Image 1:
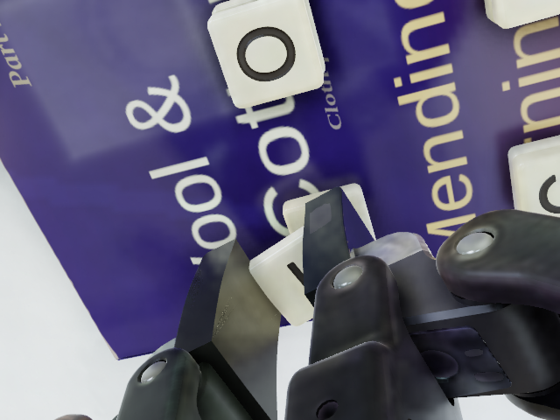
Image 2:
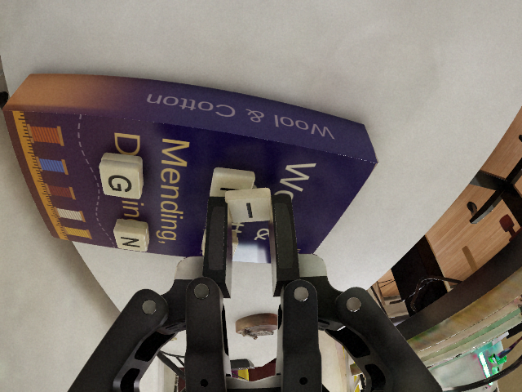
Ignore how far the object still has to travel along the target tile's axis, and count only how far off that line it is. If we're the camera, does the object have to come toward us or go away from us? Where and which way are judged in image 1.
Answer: toward us
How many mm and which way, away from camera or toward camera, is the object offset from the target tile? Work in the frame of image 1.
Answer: 4.1 mm away from the camera.
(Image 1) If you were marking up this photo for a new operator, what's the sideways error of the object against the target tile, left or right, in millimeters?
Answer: Left, 6.8 mm
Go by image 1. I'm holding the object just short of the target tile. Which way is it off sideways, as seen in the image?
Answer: Left.
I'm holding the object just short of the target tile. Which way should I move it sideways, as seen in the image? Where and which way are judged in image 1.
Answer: Right.
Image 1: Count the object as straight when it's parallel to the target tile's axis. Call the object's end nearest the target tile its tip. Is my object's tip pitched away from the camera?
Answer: Yes.
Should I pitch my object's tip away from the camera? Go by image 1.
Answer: No.
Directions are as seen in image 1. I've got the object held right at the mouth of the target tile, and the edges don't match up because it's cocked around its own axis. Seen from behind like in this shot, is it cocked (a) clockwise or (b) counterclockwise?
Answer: b
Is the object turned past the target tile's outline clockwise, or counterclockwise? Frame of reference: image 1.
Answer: counterclockwise
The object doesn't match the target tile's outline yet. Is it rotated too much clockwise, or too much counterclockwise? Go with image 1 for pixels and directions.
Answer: It's rotated too much counterclockwise.
